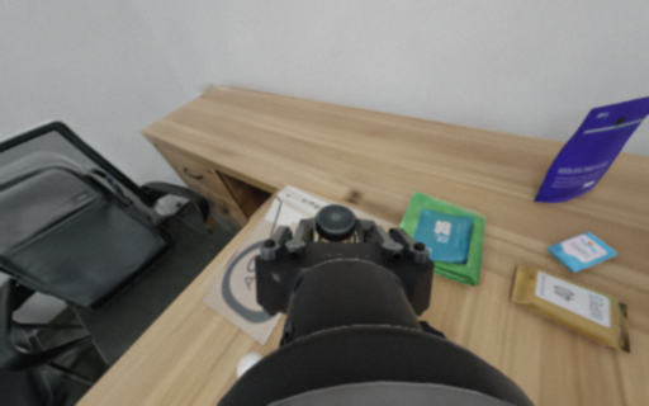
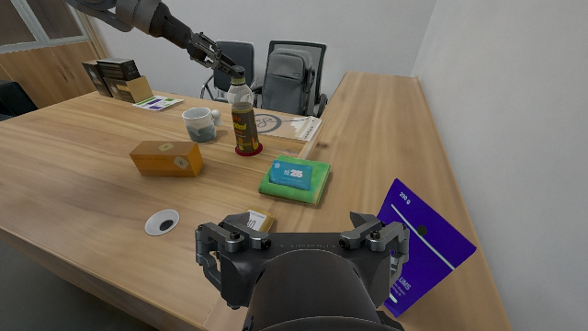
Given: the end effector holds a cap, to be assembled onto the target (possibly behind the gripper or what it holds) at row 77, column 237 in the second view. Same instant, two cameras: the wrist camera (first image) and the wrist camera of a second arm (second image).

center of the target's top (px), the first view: (335, 231)
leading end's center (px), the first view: (335, 226)
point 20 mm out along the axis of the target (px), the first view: (334, 220)
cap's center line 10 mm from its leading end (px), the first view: (335, 219)
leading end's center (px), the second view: (237, 73)
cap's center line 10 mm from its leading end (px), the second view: (237, 69)
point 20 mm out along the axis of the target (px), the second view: (236, 69)
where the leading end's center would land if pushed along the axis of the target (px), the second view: (238, 77)
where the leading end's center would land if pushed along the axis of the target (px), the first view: (336, 231)

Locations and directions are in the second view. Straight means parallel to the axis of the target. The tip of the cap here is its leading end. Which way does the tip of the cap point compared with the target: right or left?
Left

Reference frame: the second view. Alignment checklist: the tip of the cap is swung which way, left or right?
left

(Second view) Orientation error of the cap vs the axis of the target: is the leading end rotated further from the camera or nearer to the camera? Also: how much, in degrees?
8° further

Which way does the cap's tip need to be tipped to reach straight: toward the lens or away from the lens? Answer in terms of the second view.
Toward the lens, by 8°.
